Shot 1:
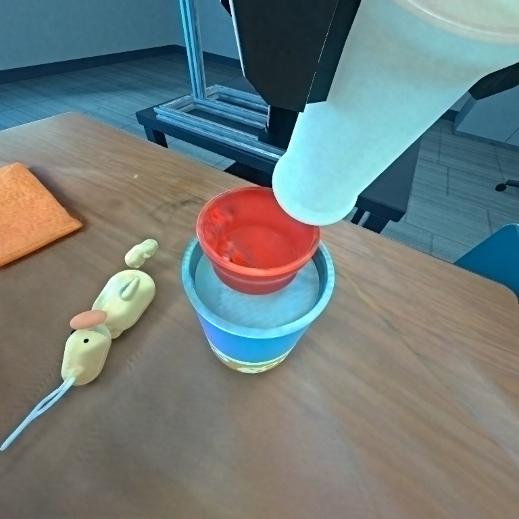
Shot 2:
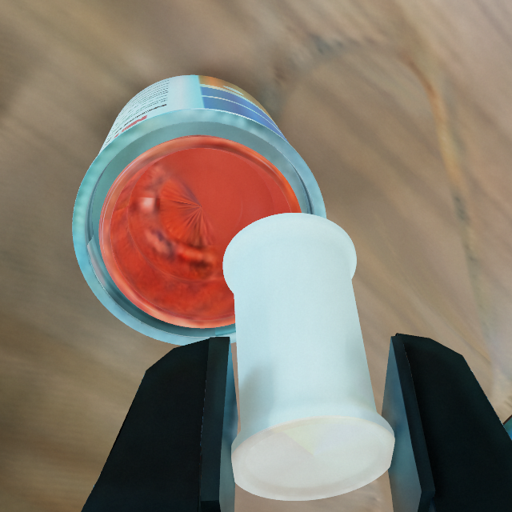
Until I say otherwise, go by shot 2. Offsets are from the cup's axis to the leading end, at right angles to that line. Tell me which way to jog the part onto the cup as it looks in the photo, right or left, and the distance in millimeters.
Left, 17 millimeters
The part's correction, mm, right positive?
-17 mm
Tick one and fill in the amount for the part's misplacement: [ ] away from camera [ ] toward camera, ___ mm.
Away from camera, 4 mm
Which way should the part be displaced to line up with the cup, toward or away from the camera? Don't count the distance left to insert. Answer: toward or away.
toward
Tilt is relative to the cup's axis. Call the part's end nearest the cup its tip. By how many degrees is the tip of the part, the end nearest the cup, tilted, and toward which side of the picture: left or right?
7.2° to the right
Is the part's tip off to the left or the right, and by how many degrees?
The right, 7.2°
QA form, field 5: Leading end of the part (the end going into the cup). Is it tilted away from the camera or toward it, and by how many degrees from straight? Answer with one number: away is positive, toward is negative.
-22.7°
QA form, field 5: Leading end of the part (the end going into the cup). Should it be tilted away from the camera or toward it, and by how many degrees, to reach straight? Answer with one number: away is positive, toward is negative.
22.7°
